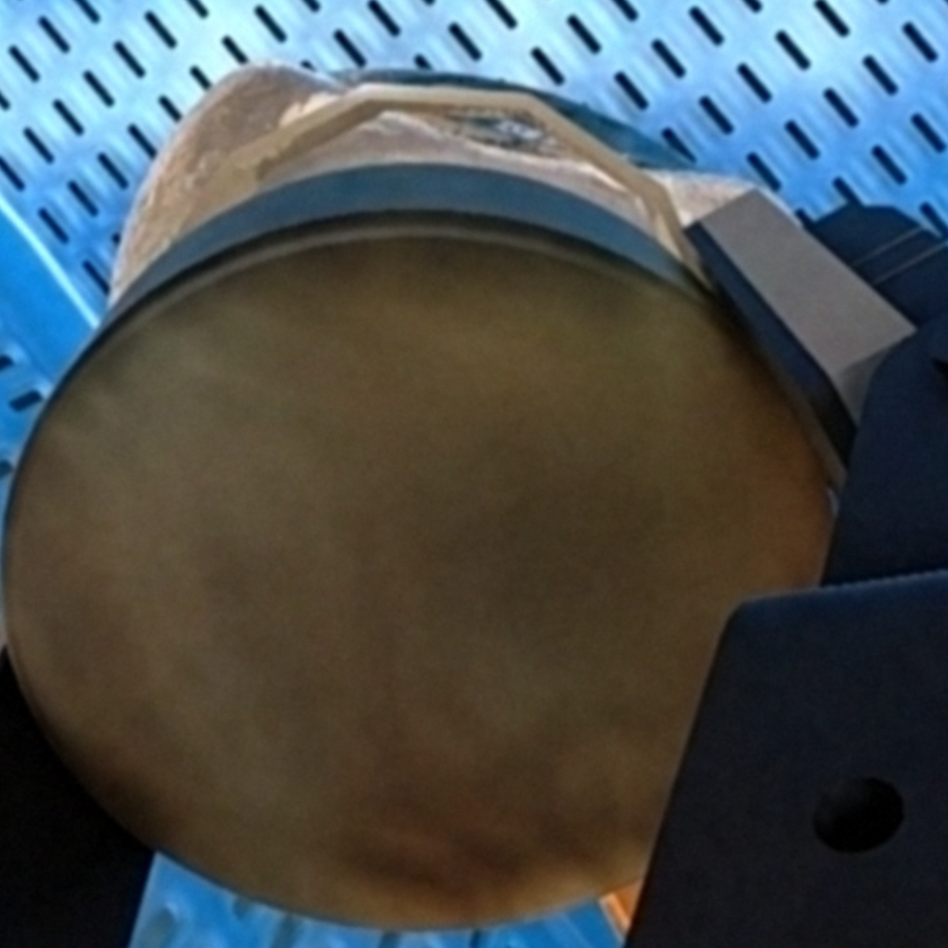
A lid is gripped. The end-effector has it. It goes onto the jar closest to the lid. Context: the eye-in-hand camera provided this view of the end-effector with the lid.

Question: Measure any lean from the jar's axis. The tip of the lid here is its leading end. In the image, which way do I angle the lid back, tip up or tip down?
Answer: Tip down
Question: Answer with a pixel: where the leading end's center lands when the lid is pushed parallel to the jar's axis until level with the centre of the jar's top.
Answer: (424, 492)
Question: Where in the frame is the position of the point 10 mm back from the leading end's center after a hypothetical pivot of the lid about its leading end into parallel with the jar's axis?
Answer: (403, 545)
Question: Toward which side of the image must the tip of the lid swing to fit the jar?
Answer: Right
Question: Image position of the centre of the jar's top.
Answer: (421, 388)
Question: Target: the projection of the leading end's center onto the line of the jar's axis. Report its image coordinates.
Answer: (412, 402)
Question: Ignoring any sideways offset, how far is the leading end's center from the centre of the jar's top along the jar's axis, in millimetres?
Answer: Unclear when looking along the axis: roughly 4 to 17 mm. A look from the side would help.
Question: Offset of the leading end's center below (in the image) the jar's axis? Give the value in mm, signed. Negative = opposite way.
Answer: +10
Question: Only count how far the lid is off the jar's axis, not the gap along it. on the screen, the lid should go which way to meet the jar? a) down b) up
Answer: b
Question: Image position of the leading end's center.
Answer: (415, 514)
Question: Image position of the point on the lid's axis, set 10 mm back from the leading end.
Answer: (415, 574)
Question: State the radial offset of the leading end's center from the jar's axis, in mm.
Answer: 10
